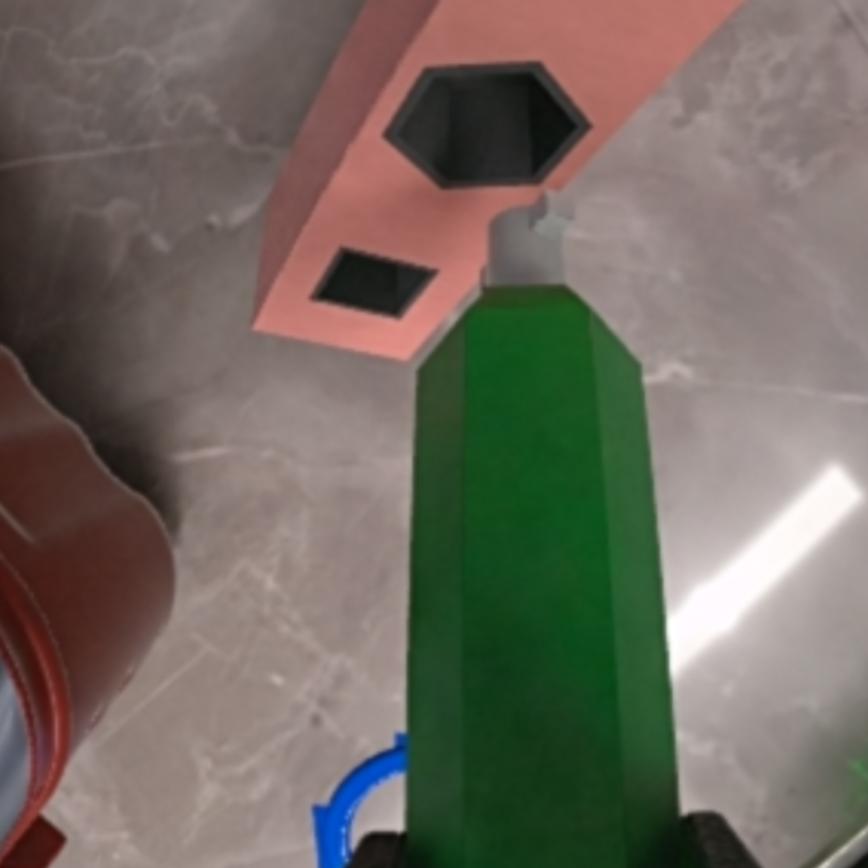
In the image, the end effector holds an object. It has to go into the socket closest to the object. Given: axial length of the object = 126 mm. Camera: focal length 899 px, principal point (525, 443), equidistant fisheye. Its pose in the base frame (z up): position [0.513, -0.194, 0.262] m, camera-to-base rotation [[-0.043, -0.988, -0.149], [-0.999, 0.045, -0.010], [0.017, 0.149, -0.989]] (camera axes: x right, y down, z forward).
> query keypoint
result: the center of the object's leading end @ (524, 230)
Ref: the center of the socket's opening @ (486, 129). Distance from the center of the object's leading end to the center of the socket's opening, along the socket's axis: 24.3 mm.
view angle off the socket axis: 47°
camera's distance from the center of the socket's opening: 16.1 cm
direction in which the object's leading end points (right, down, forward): [-0.02, -0.88, 0.48]
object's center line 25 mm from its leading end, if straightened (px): (532, 368)
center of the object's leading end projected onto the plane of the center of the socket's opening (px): (518, 120)

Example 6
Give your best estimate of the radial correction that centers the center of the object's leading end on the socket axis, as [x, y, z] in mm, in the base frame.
[-1.1, 5.6, -1.8]

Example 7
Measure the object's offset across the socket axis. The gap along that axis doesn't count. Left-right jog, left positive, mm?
6 mm

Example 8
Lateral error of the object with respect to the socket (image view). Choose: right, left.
Right

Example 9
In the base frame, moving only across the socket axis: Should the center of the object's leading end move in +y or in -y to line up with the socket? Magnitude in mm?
6 mm +y

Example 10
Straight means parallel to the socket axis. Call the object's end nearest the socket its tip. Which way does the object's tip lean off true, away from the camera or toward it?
Away

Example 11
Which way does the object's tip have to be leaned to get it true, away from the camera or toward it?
Toward

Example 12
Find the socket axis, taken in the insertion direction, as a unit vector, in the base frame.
[0.85, 0.00, -0.52]

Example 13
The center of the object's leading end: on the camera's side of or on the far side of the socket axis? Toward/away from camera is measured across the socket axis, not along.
camera's side

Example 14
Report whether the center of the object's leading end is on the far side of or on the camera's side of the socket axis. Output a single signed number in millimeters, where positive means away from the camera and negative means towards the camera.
-2
